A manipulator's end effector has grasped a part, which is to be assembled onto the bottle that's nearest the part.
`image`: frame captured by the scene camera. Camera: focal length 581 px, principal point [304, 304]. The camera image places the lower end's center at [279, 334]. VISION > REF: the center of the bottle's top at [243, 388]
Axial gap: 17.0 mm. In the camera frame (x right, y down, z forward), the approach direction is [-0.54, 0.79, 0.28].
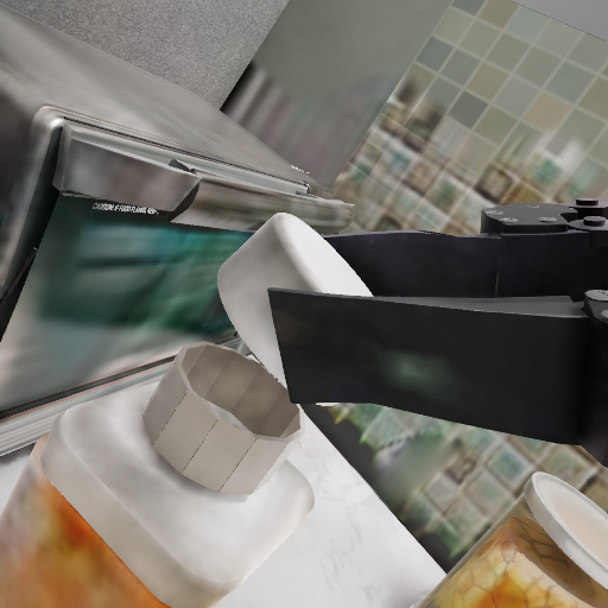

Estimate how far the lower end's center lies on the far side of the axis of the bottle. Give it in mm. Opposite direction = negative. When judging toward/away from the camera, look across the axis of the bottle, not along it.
-0.1
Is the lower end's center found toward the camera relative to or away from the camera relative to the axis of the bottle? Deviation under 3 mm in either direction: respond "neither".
neither
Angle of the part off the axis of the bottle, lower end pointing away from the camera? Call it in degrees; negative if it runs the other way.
0
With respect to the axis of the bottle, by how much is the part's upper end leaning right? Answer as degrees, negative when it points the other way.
15
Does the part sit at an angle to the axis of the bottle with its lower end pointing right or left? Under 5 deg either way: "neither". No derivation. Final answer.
left
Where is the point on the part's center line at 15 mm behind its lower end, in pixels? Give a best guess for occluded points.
[325, 295]
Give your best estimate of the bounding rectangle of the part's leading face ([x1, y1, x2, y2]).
[213, 266, 338, 409]
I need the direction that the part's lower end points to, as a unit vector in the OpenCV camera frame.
[-0.73, 0.62, 0.27]
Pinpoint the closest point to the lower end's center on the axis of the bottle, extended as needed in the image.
[279, 335]
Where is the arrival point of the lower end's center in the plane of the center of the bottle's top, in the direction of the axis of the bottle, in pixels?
[242, 388]
